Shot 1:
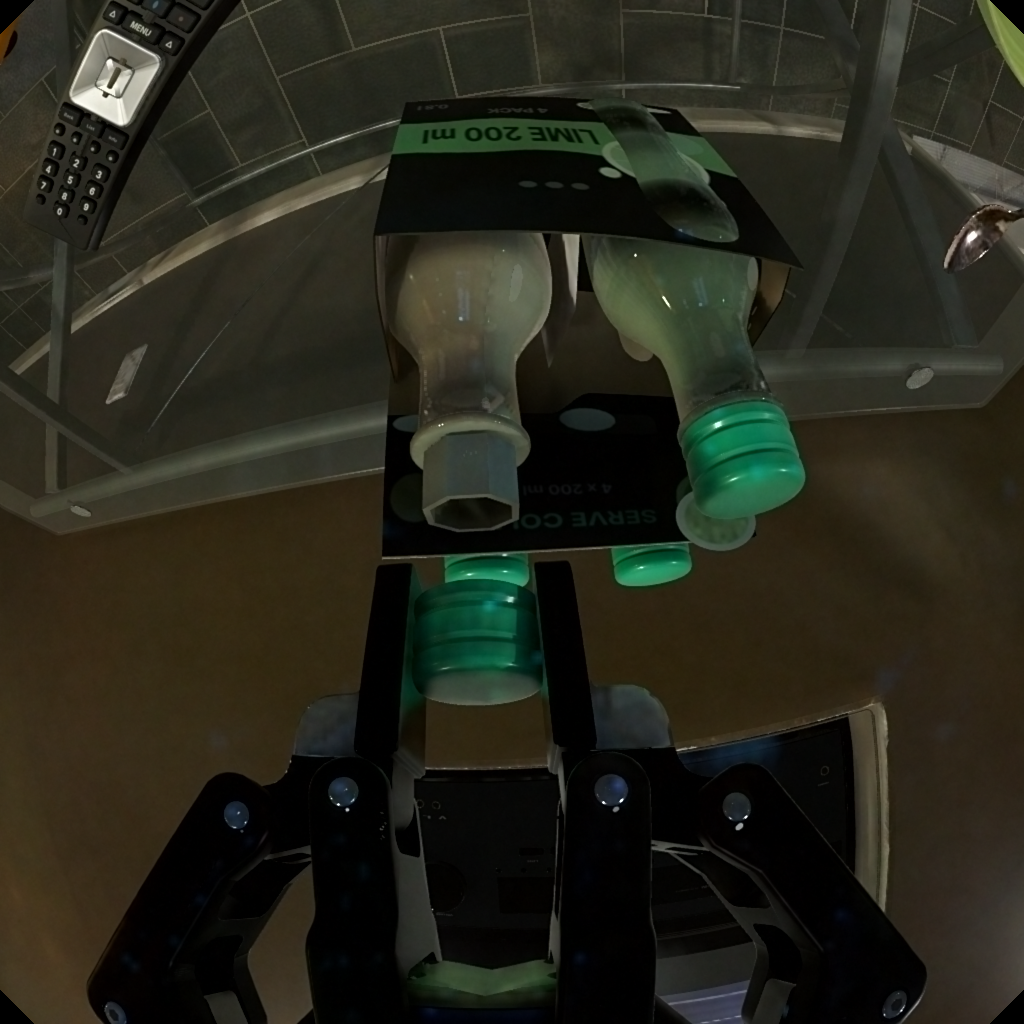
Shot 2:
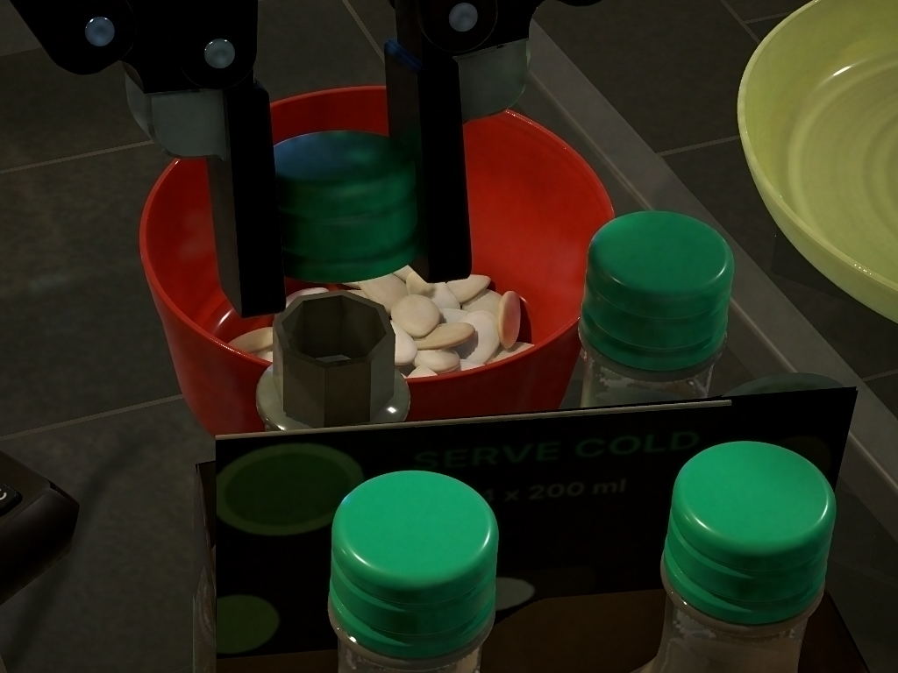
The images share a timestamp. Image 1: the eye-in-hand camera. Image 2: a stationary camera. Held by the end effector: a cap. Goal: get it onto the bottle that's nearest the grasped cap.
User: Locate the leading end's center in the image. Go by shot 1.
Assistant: [477, 609]
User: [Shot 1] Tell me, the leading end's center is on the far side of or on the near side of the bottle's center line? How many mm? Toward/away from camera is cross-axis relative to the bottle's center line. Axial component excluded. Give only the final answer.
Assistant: Far side, 3.8 mm
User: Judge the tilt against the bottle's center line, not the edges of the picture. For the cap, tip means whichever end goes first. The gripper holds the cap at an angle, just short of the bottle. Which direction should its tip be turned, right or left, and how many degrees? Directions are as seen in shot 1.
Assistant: Left, 2.1 degrees
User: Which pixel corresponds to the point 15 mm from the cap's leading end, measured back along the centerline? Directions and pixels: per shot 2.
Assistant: [334, 167]
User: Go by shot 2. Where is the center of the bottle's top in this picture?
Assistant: [333, 327]
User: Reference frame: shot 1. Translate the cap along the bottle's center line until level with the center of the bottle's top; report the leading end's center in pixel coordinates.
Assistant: [473, 521]
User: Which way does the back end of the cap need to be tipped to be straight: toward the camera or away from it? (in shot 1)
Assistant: The back end needs to be tipped away from the camera.
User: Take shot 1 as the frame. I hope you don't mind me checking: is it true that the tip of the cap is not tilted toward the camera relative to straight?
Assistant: Yes
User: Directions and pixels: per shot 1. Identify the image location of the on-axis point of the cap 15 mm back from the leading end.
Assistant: [477, 679]
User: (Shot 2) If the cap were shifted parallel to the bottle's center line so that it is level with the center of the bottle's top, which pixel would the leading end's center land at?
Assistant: [339, 342]
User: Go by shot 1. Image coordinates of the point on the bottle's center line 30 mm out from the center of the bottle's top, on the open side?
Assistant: [478, 661]
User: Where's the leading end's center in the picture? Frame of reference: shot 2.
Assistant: [341, 253]
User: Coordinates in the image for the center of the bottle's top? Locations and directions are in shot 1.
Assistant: [472, 514]
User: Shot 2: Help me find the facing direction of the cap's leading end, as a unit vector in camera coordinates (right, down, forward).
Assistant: [0.05, 0.90, 0.43]
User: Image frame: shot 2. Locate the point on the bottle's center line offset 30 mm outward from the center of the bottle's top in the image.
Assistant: [336, 184]
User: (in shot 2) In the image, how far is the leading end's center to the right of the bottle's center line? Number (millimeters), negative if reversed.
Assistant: 1.0
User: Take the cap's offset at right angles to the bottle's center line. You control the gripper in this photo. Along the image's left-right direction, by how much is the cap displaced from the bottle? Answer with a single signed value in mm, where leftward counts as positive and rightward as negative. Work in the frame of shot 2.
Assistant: -1.0 mm
